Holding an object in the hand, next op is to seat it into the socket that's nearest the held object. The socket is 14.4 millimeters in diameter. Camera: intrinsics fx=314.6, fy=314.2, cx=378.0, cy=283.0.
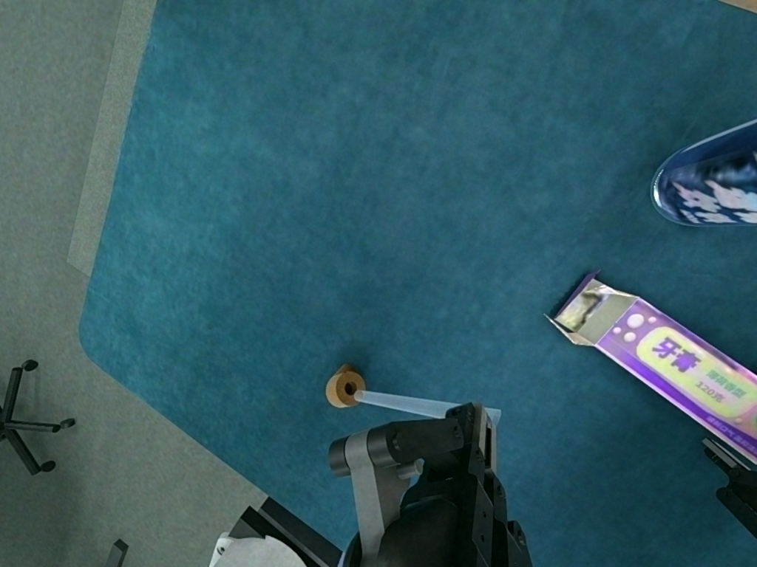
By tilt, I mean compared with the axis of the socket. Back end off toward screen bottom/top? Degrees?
Toward screen bottom, 8°
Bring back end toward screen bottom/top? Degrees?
Toward screen top, 8°
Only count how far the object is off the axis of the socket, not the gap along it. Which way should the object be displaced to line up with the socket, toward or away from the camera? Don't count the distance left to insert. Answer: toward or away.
toward
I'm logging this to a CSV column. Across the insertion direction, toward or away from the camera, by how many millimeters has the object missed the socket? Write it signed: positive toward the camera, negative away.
-3
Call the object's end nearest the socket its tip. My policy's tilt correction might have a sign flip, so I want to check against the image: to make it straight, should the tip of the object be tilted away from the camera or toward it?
The tip should be tilted toward the camera.
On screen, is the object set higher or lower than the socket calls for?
lower
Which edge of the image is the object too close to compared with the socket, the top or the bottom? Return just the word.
bottom
